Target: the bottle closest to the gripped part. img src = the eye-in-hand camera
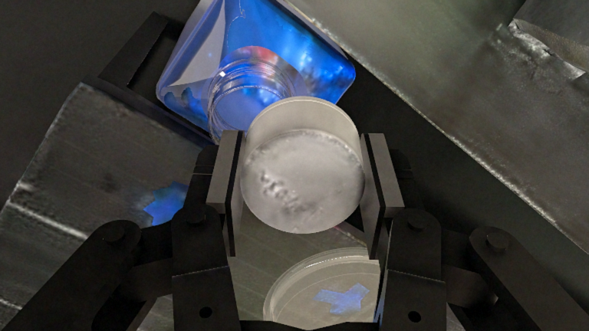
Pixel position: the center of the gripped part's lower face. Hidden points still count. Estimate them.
[302, 149]
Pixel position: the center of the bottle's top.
[252, 125]
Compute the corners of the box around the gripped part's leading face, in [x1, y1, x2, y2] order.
[244, 95, 359, 196]
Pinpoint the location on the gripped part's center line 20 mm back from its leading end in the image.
[302, 180]
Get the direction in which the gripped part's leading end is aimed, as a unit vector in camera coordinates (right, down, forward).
[0.01, -0.52, 0.86]
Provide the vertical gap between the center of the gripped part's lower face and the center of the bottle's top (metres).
0.0177 m
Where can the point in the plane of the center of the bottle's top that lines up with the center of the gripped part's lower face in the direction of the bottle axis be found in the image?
[297, 127]
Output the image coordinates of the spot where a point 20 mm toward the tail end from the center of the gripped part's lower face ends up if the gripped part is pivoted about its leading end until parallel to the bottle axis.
[309, 180]
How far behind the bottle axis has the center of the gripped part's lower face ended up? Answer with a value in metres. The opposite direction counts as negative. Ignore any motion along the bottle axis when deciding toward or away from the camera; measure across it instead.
0.0034
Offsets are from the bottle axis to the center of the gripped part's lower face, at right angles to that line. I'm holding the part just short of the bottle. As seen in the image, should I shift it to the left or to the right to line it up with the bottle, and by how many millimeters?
To the left, 17.0 mm
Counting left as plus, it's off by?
-17.0 mm
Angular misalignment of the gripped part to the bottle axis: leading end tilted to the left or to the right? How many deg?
right, 6 degrees
